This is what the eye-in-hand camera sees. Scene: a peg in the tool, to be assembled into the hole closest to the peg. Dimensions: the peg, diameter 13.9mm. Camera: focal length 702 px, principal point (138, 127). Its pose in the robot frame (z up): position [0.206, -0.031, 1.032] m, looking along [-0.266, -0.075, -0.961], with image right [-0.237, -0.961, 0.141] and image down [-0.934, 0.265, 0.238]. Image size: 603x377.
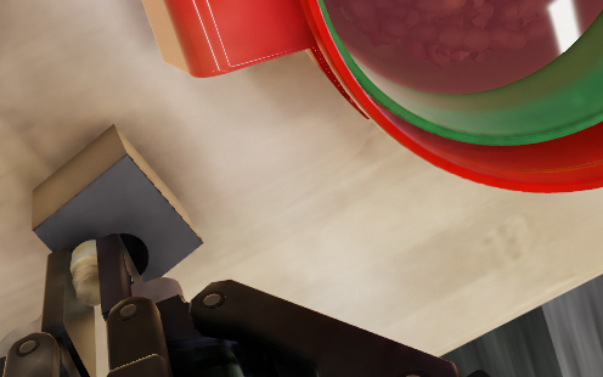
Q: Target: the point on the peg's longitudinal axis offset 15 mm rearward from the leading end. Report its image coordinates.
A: (92, 282)
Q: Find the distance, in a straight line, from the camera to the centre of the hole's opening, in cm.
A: 21.2 cm
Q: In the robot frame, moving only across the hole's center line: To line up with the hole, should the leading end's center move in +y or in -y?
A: -y
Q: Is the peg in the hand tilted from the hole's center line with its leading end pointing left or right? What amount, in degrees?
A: Right, 6 deg
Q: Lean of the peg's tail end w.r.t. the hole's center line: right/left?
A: Left
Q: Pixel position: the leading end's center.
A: (94, 260)
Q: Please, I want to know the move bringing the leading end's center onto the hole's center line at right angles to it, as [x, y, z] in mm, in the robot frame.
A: [-2.8, -8.0, 0.0]
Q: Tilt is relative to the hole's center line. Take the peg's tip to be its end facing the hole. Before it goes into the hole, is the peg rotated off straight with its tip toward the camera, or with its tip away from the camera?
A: It's rotated with its tip away from the camera.
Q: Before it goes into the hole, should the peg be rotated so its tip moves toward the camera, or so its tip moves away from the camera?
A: It should be rotated so its tip moves toward the camera.
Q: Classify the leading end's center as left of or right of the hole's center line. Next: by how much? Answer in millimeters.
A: Left, 8.1 mm
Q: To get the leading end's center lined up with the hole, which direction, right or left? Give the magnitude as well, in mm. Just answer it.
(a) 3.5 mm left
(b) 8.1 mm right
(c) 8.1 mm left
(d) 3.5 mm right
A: b
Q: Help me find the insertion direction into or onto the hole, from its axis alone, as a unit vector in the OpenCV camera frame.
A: [-0.14, -0.24, 0.96]
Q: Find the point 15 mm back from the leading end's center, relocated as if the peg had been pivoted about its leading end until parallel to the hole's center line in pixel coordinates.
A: (98, 283)
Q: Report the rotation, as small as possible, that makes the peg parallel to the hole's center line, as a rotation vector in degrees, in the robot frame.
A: [6, -3, 0]
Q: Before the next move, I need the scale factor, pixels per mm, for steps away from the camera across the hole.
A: 3.1
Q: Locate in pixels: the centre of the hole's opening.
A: (122, 258)
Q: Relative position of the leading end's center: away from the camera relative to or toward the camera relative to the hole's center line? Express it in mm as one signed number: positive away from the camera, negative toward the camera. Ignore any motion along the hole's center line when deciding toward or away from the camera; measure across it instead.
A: -2.5
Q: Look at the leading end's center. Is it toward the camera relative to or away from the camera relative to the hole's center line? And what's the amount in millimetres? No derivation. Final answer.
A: Toward, 2.5 mm
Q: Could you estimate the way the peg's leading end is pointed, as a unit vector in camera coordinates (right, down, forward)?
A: [-0.03, -0.22, 0.97]
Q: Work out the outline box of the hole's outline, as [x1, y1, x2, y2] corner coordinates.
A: [95, 233, 148, 283]
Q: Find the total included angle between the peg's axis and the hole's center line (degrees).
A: 6 deg
